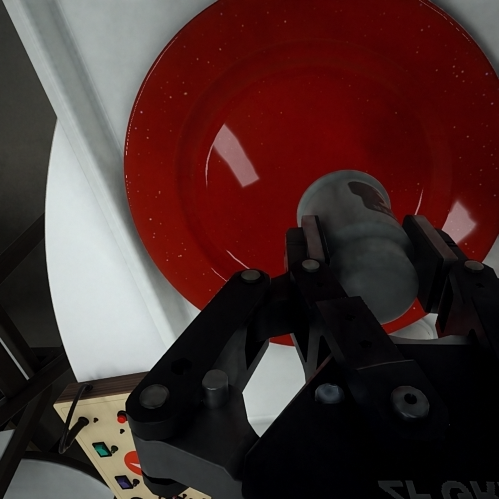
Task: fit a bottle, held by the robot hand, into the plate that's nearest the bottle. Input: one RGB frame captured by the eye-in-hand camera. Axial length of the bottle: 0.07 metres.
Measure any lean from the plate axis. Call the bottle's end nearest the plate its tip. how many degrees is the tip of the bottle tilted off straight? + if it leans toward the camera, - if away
+3°
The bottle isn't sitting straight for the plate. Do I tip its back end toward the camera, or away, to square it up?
Toward
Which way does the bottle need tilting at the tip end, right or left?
Right
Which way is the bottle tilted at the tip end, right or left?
Left
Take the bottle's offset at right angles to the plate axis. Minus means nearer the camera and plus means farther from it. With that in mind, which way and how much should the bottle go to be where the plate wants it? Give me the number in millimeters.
+19 mm
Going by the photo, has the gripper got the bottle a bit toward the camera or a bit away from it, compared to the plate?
A bit toward the camera, 19 mm.
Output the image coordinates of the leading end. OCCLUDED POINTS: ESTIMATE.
[342, 213]
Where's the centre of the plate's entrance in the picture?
[305, 192]
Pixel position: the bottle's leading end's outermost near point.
[344, 169]
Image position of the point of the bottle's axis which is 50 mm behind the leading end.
[364, 266]
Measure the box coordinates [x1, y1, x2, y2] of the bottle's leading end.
[296, 169, 389, 253]
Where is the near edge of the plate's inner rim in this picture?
[305, 44]
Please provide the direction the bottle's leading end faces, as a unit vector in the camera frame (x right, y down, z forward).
[0.03, -0.48, 0.88]
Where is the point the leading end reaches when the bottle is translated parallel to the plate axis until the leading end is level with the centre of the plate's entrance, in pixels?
[337, 166]
